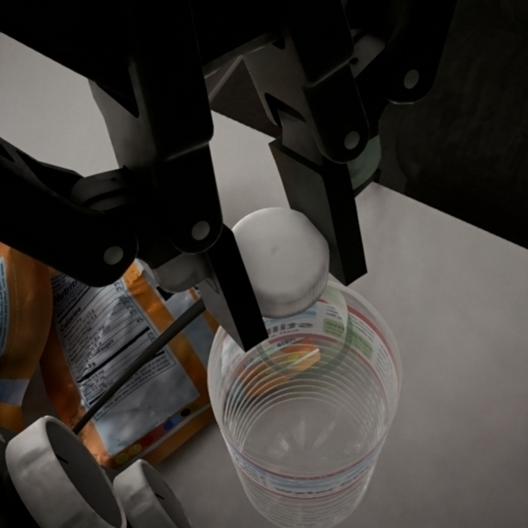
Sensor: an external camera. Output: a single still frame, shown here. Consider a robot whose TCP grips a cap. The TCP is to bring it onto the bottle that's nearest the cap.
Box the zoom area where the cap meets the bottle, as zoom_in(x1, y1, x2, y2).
zoom_in(160, 190, 410, 440)
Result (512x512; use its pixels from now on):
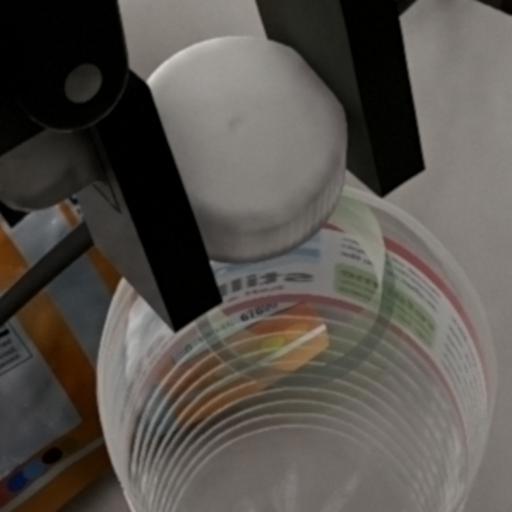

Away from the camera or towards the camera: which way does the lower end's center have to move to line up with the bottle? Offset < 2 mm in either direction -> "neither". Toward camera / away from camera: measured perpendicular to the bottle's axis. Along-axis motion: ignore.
towards

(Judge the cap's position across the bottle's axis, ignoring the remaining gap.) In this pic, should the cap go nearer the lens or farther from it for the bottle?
Nearer

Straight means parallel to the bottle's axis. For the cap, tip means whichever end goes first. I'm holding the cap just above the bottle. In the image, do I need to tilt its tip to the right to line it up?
Yes

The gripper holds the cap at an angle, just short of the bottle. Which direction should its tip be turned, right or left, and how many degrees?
Right, 2 degrees

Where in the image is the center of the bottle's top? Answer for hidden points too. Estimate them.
[292, 285]

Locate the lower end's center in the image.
[239, 166]

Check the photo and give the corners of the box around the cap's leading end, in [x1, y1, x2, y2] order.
[133, 75, 345, 263]

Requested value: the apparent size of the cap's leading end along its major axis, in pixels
212 px

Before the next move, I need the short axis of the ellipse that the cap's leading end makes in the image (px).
187 px

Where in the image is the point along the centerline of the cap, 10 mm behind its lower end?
[237, 129]

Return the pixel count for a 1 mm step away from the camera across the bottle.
6.9

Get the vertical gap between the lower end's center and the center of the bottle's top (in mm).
17.0 mm

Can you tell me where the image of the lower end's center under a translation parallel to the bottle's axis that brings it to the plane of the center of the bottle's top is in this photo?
[244, 222]

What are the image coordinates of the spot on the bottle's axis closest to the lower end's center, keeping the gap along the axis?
[290, 233]
